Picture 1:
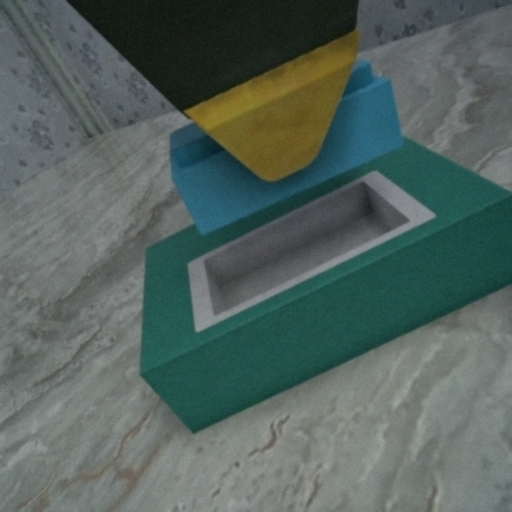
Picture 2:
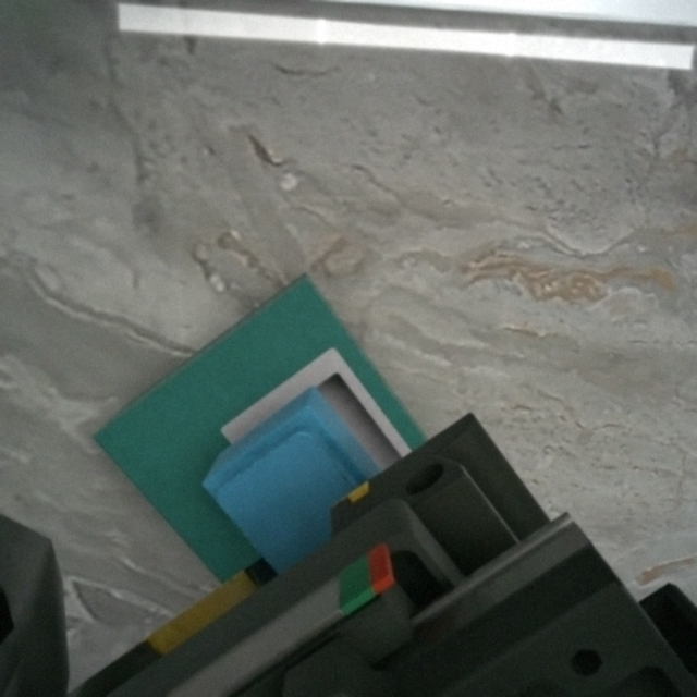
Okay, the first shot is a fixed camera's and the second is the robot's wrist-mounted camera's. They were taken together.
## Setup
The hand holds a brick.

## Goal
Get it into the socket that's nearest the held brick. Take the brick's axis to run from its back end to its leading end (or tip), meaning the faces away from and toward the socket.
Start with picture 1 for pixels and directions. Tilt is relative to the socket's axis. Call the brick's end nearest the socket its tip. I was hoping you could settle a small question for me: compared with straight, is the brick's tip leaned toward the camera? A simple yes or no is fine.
Yes

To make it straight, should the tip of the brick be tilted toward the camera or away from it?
The tip should be tilted 3.7° away from the camera.

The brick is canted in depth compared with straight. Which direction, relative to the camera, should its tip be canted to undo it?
Away from the camera

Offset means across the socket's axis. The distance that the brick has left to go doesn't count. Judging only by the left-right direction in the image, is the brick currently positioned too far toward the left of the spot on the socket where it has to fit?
No

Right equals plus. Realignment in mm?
-6.7 mm

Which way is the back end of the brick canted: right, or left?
It's canted right.

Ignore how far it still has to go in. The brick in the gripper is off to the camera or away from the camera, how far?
Away from the camera, 3.5 mm.
